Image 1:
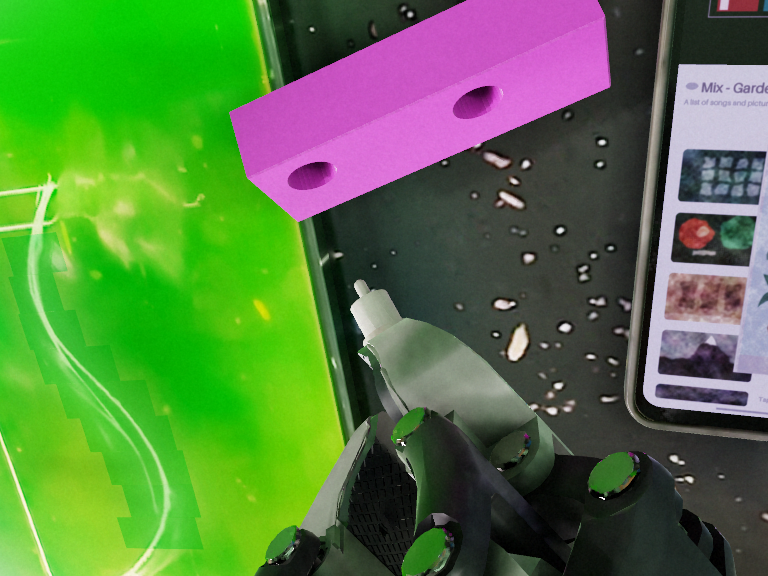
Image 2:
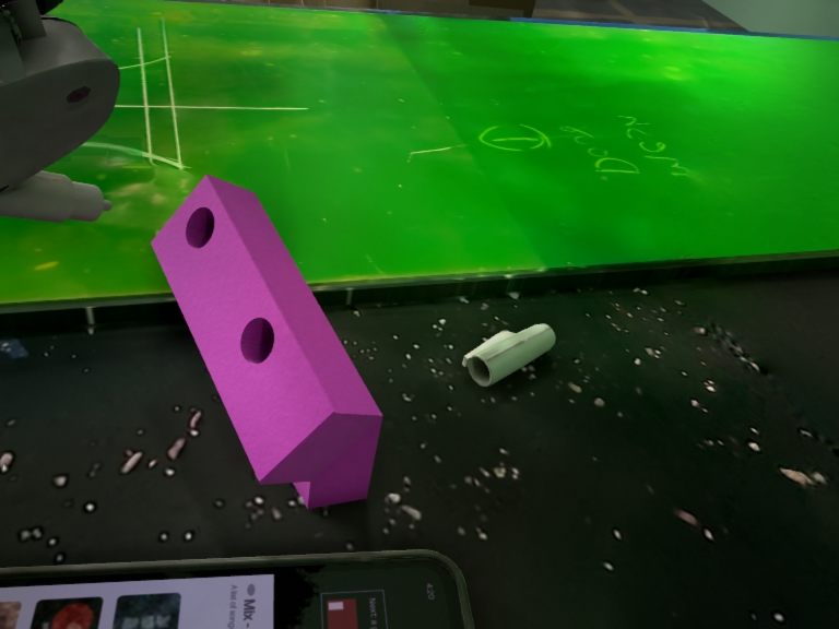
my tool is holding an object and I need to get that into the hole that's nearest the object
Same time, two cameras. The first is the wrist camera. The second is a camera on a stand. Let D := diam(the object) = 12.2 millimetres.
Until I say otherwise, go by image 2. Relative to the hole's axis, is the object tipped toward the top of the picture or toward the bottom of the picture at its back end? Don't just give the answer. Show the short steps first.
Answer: Leading end at (111, 206)
20 mm back along its center line: (42, 196)
If it were straight, that would be at (38, 184)
The difference has a component of 10.4 px toward the bottom of the picture
At about 4.03 px/mm, that's 10.4 / 4.03 = 2.6 mm
Its back end leans asin(2.6 / 20) = 7° that way, so its leading end points toward the top of the picture
=> Down
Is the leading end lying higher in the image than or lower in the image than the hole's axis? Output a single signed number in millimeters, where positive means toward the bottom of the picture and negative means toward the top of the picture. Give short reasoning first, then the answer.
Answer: Leading end at (111, 206), hole at (199, 227)
Gap along the axis ≈ 32.0 mm
Pushed straight in, it lands at (204, 234)
Its miss has a component of 5.3 px toward the bottom of the picture
Scale that way ≈ 3.23 px/mm
Offset = 5.3 / 3.23 = 1.6 mm
=> 1.6
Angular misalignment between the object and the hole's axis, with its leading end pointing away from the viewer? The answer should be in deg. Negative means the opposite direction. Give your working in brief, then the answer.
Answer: Leading end at (111, 206)
20 mm back along its center line: (42, 196)
If it were straight, that would be at (38, 184)
The difference has a component of 5.2 px toward the viewer
At about 2.07 px/mm, that's 5.2 / 2.07 = 2.5 mm
Its back end leans asin(2.5 / 20) = 7° that way, so its leading end points away from the viewer
=> 7
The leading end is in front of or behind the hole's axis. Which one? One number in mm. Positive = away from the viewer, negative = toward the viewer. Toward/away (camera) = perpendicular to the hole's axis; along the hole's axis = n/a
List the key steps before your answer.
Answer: Image 2: leading end at (111, 206), hole at (199, 227)
Image 1: leading end at (357, 280), hole at (312, 176)
Let g be the gap along the axis, d the offset away from image 2's camera, and s the offset downward in image 2
s ≈ 1.6 mm
In image 2 it looks 23.6 mm out along the axis: 0.79 g + 0.61 d = 23.6
In image 1 it looks 3.1 mm across the axis (right is positive): -0.67 d + 0.75 s = 3.1
Solving: g = 32.1 mm, d = -2.8 mm
=> -2.8
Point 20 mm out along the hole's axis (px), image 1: (332, 243)
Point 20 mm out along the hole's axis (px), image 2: (144, 210)
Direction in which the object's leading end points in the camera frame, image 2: [0.47, -0.01, 0.88]
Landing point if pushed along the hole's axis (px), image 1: (323, 170)
